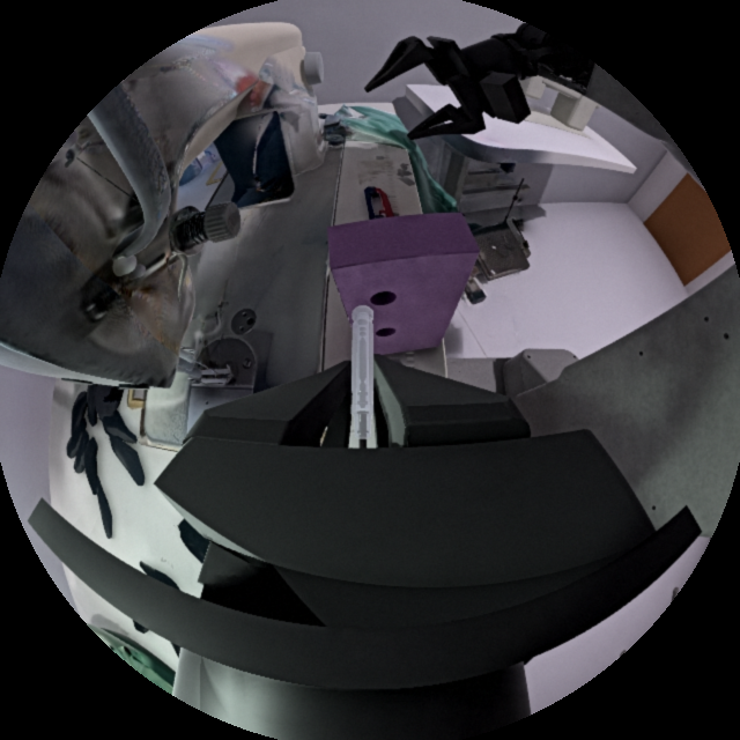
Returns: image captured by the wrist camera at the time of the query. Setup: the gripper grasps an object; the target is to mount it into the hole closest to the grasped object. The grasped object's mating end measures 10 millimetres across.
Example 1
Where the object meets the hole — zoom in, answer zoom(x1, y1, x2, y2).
zoom(330, 270, 450, 390)
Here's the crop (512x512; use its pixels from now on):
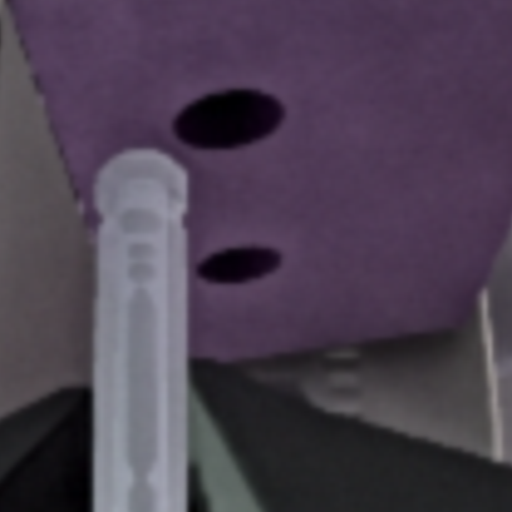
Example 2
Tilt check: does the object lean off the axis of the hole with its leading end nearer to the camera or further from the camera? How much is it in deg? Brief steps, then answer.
If it were straight, the object would be seen about 61° from end-on
It's seen about 59° from end-on
Its back end leans 61 - 59 = 2° nearer to the camera, so its leading end points further from the camera
Answer: 2 deg further
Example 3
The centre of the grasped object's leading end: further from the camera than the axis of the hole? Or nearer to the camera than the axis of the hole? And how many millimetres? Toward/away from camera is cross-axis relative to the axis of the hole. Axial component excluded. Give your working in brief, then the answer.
Leading end at [142, 166], hole at [228, 120]
Gap along the axis ≈ 1.7 mm
Pushed straight in, it lands at [140, 153]
Its miss has a component of 18.3 px further from the camera
Scale that way ≈ 4.61 px/mm
Offset = 18.3 / 4.61 = 4.0 mm
Answer: 4.0 mm further
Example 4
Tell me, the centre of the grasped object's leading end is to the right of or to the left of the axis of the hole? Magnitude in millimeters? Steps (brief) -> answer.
Leading end at [142, 166], hole at [228, 120]
Gap along the axis ≈ 1.7 mm
Pushed straight in, it lands at [140, 153]
Its miss has a component of 92.7 px to the left
Scale that way ≈ 9.09 px/mm
Offset = 92.7 / 9.09 = 10.2 mm
Answer: 10.2 mm left
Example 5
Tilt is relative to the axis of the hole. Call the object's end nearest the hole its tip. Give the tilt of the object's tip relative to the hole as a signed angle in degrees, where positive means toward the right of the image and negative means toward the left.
+7°
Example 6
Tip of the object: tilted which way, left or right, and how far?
7° to the right
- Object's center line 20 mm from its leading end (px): [141, 333]
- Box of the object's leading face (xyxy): [99, 143, 184, 187]
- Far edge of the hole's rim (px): [231, 148]
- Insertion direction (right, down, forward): [-0.13, -0.95, 0.28]
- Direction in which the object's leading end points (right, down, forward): [-0.01, -0.95, 0.30]
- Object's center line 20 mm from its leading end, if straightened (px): [164, 333]
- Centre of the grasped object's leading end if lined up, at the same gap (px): [231, 134]
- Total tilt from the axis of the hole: 7 deg
